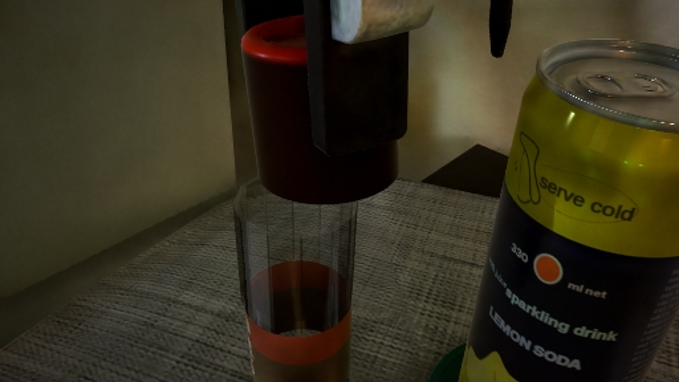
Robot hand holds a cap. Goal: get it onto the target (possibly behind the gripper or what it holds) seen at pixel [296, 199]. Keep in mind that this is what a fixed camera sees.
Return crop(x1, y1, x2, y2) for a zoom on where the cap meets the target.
crop(180, 50, 510, 380)
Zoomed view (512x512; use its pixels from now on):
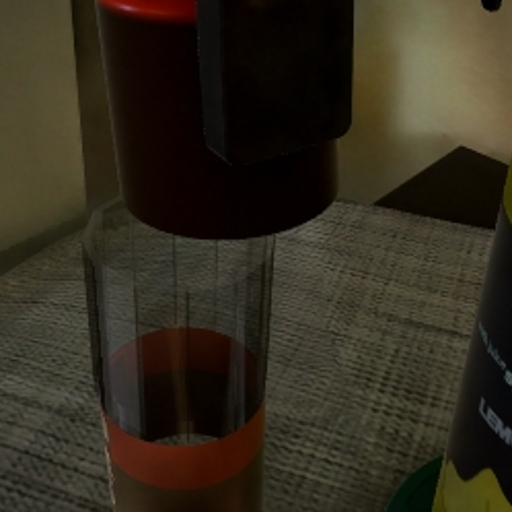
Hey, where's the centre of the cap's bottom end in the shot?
[230, 184]
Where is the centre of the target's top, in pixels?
[180, 232]
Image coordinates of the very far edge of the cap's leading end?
[228, 138]
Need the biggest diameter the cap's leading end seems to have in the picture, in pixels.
219
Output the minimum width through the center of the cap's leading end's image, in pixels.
103
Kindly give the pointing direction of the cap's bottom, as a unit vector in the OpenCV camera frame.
[0.03, 0.86, 0.50]
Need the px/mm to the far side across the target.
3.4
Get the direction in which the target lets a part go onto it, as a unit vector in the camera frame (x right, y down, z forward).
[-0.03, 0.83, 0.56]
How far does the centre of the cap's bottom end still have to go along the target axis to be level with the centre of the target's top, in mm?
4.0 mm
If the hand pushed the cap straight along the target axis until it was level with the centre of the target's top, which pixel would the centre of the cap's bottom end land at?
[229, 203]
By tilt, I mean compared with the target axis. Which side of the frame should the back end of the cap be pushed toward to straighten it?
Right
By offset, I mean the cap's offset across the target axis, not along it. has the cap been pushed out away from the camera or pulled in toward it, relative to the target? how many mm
pushed out away from the camera, 9.2 mm
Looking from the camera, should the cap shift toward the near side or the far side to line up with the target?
Near side
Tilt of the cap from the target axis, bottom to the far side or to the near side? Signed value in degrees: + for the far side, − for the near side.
-4.2
